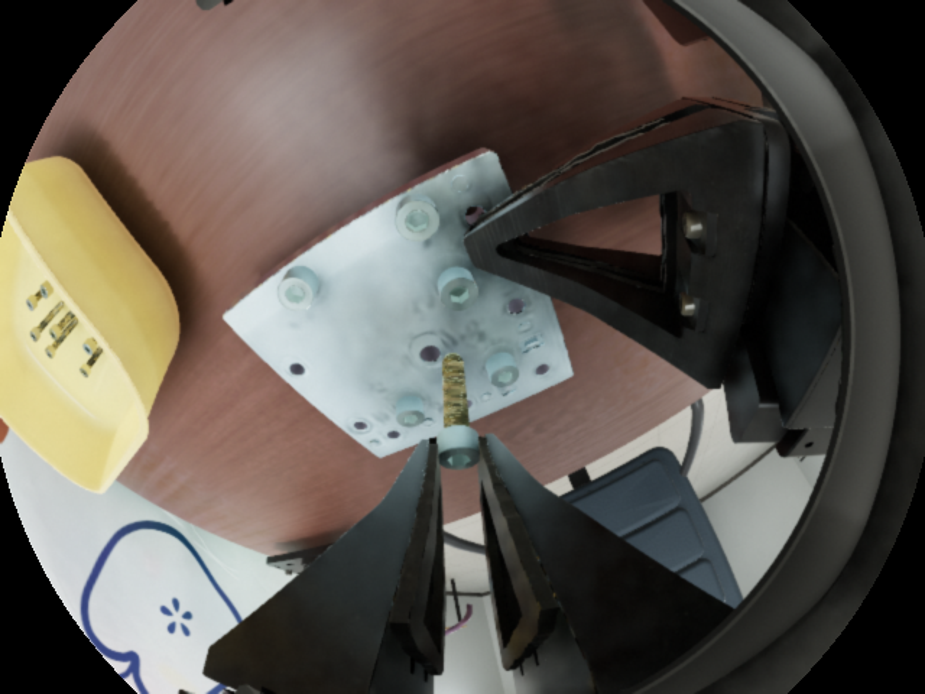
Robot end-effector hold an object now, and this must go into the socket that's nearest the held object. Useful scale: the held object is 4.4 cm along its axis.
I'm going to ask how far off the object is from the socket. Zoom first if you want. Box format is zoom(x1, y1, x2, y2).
zoom(380, 270, 530, 420)
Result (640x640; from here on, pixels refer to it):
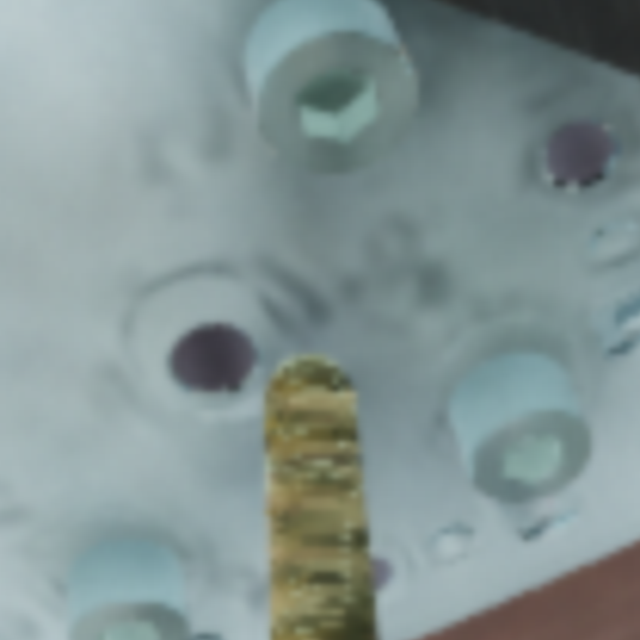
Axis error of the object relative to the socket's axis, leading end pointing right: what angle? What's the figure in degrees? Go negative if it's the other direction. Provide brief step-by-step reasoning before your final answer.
Leading end at (310, 379)
20 mm back along its center line: (321, 551)
If it were straight, that would be at (349, 550)
The difference has a component of 28.3 px left
At about 13.0 px/mm, that's 28.3 / 13.0 = 2.2 mm
Its tail end leans asin(2.2 / 20) = 6° that way, so its leading end points right
So: 6
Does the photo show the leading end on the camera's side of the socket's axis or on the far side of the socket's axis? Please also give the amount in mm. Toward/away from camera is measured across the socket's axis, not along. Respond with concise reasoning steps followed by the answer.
Leading end at (310, 379), socket at (214, 360)
Gap along the axis ≈ 7.7 mm
Pushed straight in, it lands at (297, 324)
Its miss has a component of 19.5 px towards the camera
Scale that way ≈ 8.41 px/mm
Offset = 19.5 / 8.41 = 2.3 mm
So: Camera's side, 2.3 mm
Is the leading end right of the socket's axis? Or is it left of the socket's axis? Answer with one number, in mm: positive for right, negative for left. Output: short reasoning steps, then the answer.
Leading end at (310, 379), socket at (214, 360)
Gap along the axis ≈ 7.7 mm
Pushed straight in, it lands at (297, 324)
Its miss has a component of 88.5 px right
Scale that way ≈ 10.87 px/mm
Offset = 88.5 / 10.87 = 8.1 mm
So: 8.1
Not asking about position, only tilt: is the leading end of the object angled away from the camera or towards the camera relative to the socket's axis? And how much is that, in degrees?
Away, 1 deg
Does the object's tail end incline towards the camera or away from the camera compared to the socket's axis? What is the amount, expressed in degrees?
Towards, 1 deg
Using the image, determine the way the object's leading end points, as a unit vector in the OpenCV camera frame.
[-0.06, -0.63, 0.78]
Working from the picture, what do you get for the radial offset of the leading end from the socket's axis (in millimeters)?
8.5 mm
